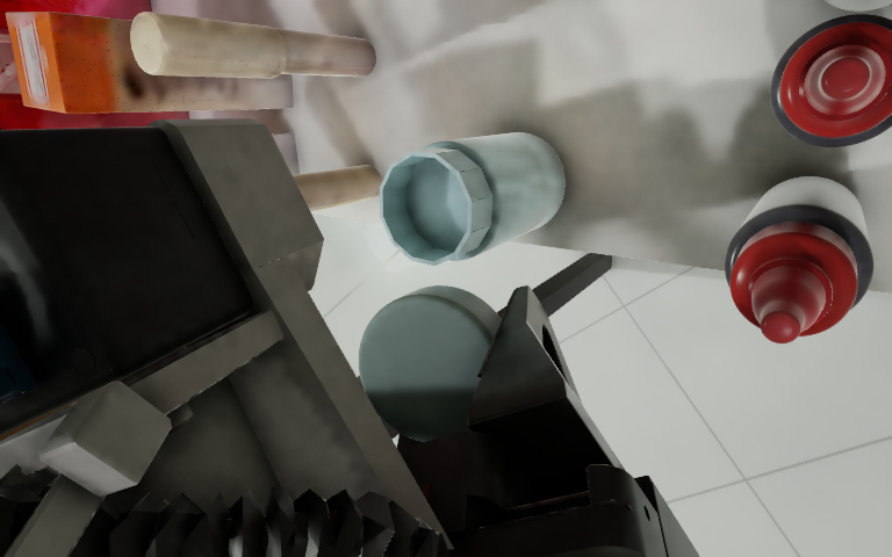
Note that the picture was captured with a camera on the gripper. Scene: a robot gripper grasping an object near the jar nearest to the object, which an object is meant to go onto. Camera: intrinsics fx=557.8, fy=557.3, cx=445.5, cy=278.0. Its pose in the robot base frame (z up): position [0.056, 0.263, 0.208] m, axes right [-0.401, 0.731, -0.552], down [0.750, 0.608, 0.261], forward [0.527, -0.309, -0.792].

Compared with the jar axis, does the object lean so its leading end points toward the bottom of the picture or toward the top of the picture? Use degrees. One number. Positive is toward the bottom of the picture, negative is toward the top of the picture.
0
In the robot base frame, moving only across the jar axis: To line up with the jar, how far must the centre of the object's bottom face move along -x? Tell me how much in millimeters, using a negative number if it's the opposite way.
25
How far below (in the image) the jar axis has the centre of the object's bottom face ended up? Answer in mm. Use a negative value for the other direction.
43
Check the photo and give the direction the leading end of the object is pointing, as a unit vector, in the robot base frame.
[0.23, -0.14, -0.96]
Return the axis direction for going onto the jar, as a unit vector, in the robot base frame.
[0.00, 0.00, -1.00]
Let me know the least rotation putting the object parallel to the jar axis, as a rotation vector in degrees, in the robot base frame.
[8, 14, 0]
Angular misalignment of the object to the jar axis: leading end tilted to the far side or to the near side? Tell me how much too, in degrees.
16 degrees to the far side
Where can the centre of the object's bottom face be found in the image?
[446, 354]
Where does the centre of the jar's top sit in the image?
[422, 209]
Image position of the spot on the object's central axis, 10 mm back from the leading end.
[433, 365]
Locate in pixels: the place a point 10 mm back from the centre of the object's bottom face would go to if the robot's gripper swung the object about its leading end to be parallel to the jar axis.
[426, 367]
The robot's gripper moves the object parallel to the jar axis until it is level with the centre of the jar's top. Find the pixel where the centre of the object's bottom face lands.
[473, 336]
